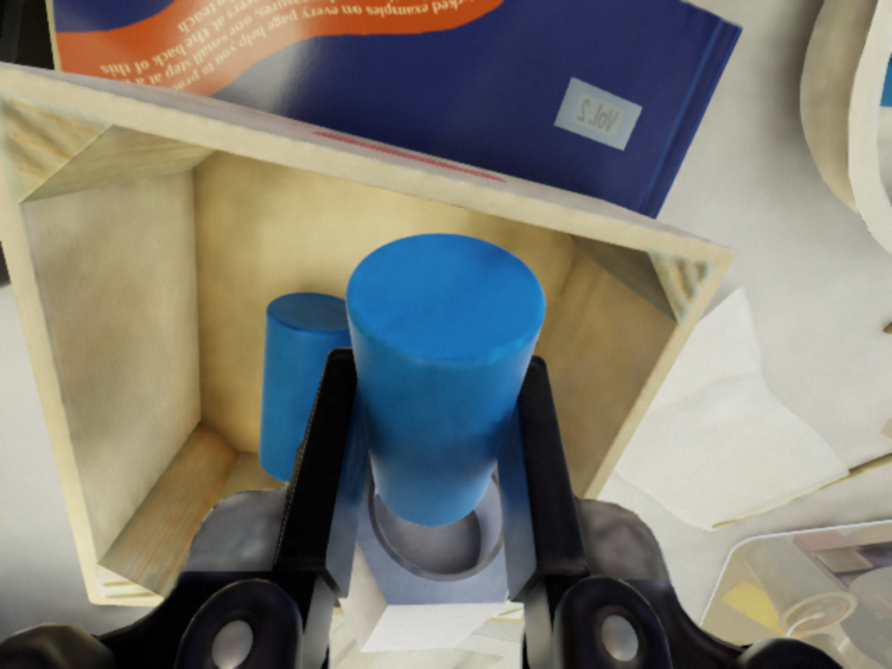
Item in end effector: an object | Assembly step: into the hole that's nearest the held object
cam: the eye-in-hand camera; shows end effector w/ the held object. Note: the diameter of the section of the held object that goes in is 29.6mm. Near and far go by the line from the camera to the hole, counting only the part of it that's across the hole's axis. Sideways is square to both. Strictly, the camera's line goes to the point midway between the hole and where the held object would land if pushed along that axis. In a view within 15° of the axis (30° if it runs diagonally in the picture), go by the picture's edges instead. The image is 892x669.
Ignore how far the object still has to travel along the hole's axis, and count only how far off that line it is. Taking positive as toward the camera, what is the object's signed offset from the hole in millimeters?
-2.6 mm

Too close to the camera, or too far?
Too far.

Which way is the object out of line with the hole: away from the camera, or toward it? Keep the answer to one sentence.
It is out of line away from the camera.

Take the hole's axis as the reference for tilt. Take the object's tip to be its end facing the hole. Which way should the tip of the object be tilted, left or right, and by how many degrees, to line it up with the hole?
Left, 9 degrees

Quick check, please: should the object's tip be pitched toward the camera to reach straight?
Yes

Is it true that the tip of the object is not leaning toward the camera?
Yes

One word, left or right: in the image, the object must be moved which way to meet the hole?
right
